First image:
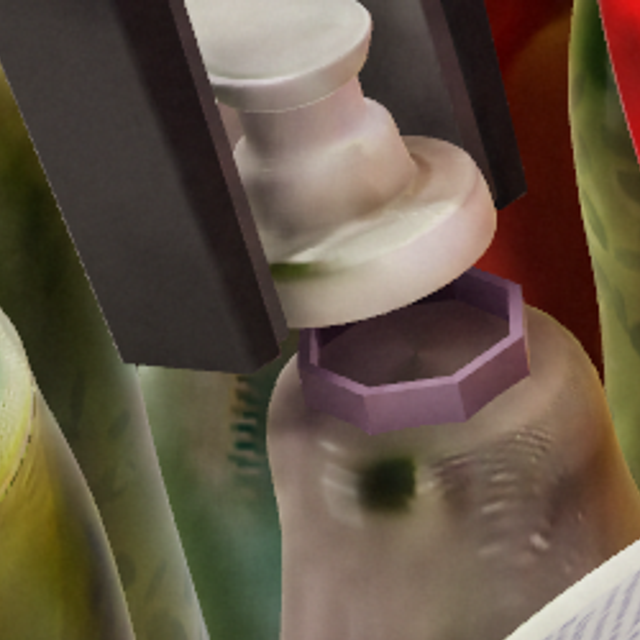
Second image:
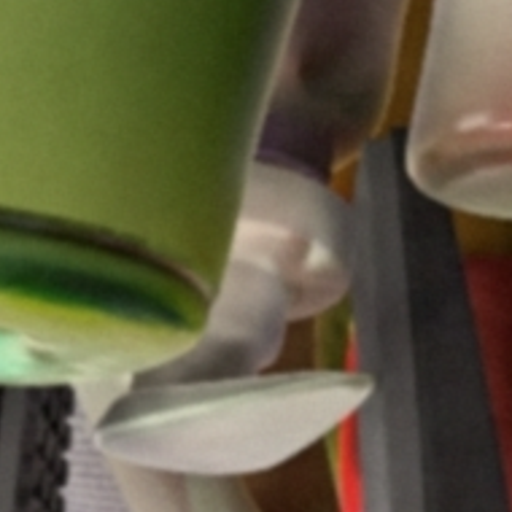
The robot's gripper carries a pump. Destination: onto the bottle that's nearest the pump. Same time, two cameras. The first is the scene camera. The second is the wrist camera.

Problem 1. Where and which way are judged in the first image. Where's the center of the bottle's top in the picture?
(408, 326)
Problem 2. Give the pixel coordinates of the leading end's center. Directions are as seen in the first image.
(360, 259)
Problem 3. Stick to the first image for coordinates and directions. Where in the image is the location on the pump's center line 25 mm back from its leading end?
(294, 54)
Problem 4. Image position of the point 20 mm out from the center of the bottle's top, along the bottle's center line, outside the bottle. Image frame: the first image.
(377, 169)
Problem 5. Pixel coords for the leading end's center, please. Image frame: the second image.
(224, 219)
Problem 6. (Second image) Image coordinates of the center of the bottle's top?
(226, 184)
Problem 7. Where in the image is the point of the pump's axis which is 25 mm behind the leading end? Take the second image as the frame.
(203, 427)
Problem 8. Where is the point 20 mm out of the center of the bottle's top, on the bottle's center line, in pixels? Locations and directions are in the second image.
(210, 341)
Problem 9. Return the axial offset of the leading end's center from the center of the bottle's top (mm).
7 mm
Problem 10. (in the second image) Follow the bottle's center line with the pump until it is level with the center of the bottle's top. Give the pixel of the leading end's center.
(229, 166)
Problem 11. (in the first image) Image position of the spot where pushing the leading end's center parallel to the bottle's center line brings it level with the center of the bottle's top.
(370, 310)
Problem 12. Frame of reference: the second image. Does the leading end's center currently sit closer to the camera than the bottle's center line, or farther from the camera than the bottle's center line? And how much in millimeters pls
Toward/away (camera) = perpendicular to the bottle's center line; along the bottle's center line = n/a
closer, 6 mm
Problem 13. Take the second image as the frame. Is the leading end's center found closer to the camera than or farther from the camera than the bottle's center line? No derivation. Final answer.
closer
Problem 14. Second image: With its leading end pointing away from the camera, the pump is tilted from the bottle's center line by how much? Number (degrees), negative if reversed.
8
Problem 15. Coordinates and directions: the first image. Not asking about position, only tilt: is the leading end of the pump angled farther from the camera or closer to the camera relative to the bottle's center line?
closer
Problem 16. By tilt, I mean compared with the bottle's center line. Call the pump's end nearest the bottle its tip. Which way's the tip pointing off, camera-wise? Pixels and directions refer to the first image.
Toward the camera.
